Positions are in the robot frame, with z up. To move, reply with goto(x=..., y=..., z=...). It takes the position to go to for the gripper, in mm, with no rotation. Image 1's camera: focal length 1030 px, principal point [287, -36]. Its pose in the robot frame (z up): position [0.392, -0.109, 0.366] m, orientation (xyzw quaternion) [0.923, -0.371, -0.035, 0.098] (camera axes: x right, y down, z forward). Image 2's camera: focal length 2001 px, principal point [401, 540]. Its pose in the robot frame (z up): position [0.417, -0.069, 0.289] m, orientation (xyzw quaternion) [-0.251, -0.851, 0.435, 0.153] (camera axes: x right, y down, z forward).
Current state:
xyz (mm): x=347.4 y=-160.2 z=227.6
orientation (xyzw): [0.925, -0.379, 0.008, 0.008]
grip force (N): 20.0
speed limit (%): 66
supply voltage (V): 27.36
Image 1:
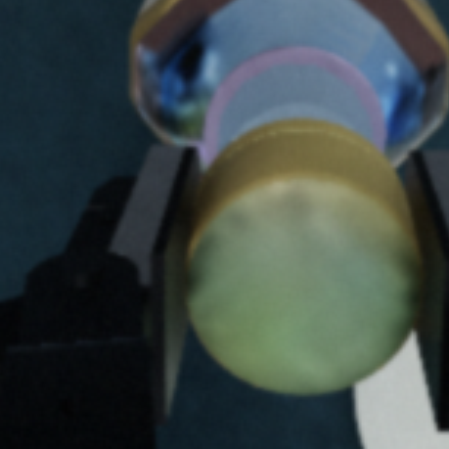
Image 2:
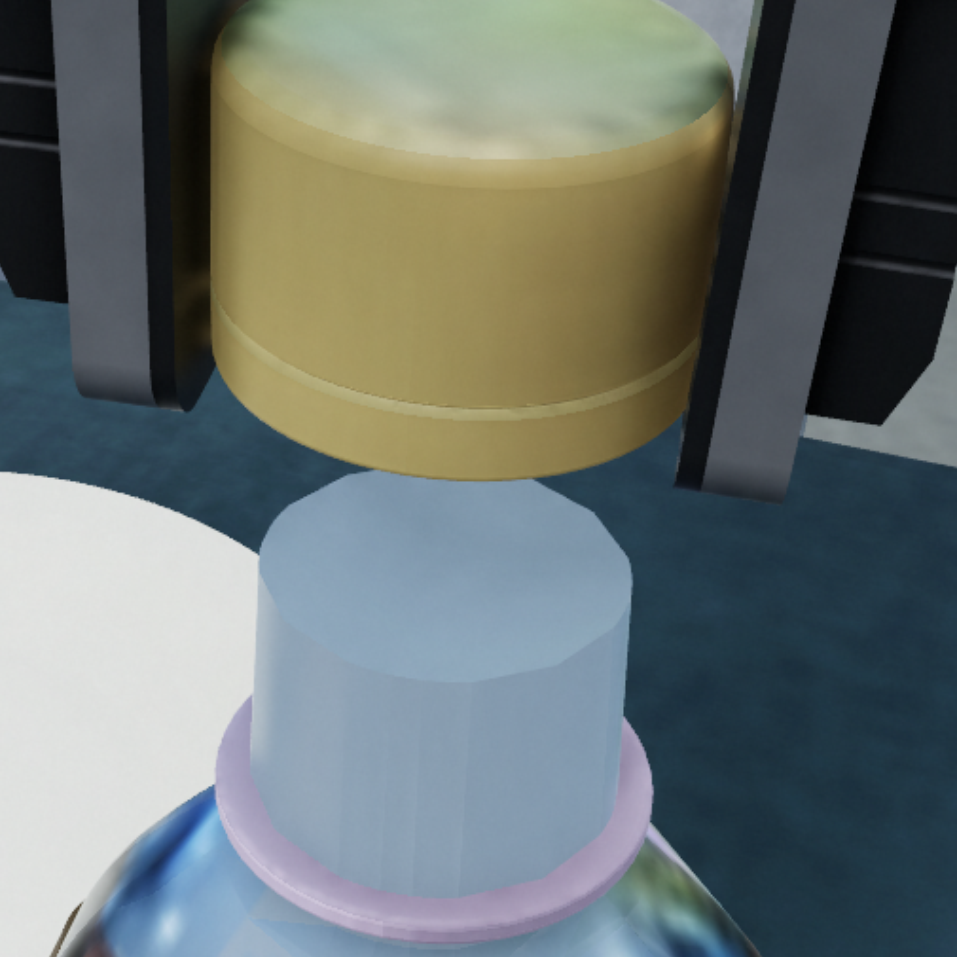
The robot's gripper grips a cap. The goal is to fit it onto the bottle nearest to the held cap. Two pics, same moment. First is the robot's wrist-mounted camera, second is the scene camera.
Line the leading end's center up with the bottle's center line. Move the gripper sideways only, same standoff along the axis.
goto(x=345.9, y=-161.7, z=227.6)
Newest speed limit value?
66%
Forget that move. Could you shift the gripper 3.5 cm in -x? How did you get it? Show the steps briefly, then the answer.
Now at x=347.4 y=-160.2 z=227.6
Move by x=-35.0 y=0.0 z=0.0
x: 347.4 - 35.0 = 312.4
y: -160.2 + 0.0 = -160.2
z: 227.6 + 0.0 = 227.6
Answer: goto(x=312.4, y=-160.2, z=227.6)
